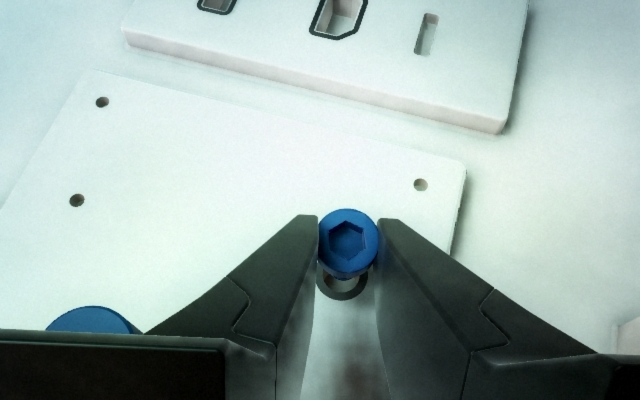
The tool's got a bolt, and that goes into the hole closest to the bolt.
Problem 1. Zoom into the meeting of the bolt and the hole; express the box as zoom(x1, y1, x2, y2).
zoom(250, 180, 390, 320)
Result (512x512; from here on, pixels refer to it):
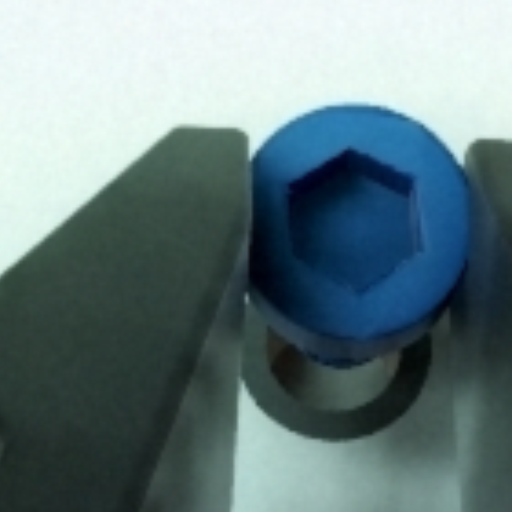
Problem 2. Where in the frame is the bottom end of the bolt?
(342, 305)
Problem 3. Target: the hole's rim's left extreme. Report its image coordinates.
(265, 337)
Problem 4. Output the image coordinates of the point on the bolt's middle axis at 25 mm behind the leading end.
(352, 230)
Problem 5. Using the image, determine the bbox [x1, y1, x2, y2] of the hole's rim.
[265, 282, 400, 411]
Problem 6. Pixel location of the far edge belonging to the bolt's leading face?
(348, 244)
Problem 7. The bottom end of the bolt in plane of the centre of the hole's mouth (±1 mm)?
Yes
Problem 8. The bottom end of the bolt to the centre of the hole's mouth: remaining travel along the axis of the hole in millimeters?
0.9 mm
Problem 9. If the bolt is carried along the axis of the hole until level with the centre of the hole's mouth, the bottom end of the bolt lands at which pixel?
(341, 310)
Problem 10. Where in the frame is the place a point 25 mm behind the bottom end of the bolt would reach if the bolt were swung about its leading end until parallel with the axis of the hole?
(359, 150)
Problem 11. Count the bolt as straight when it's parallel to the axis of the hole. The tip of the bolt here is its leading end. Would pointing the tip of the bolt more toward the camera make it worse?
No
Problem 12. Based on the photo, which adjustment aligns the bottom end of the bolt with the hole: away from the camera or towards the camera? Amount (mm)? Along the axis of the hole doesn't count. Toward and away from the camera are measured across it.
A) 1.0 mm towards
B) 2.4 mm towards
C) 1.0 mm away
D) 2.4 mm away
B
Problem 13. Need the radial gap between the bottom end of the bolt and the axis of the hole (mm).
2.5 mm
